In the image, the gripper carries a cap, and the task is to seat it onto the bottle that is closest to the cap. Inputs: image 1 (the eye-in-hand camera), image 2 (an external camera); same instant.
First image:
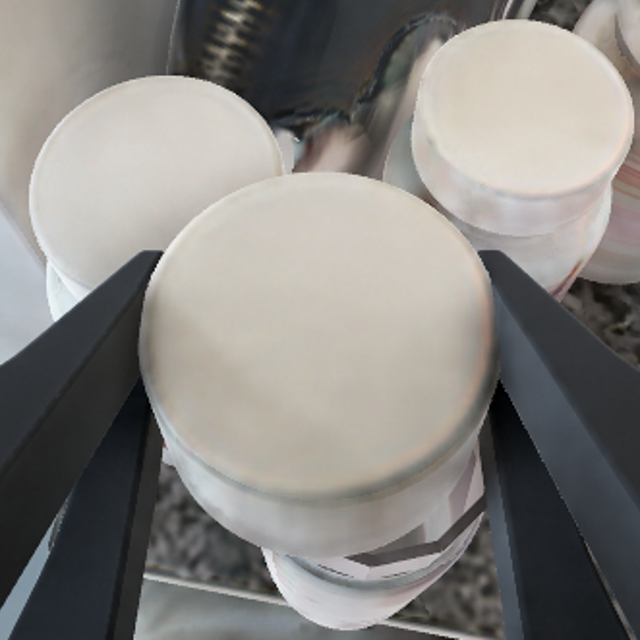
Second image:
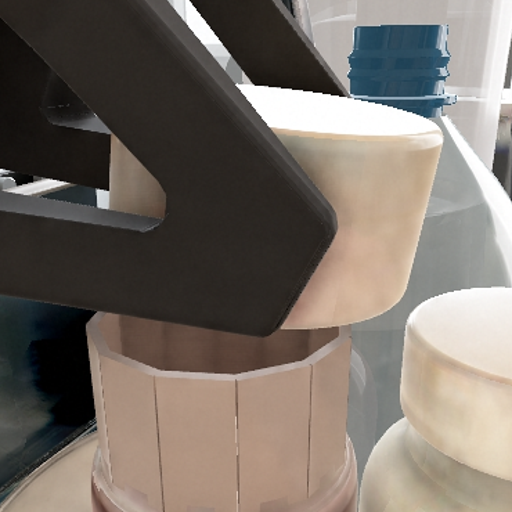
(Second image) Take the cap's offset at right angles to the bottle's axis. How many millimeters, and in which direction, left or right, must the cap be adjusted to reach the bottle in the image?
4.8 mm, left
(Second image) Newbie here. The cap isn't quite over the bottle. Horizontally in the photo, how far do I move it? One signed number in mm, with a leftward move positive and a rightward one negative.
+4.8 mm
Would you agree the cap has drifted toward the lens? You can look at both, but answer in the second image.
No
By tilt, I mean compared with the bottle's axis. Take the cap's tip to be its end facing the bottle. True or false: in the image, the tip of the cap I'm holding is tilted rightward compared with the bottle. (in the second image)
False
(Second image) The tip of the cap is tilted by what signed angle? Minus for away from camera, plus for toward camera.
-2°
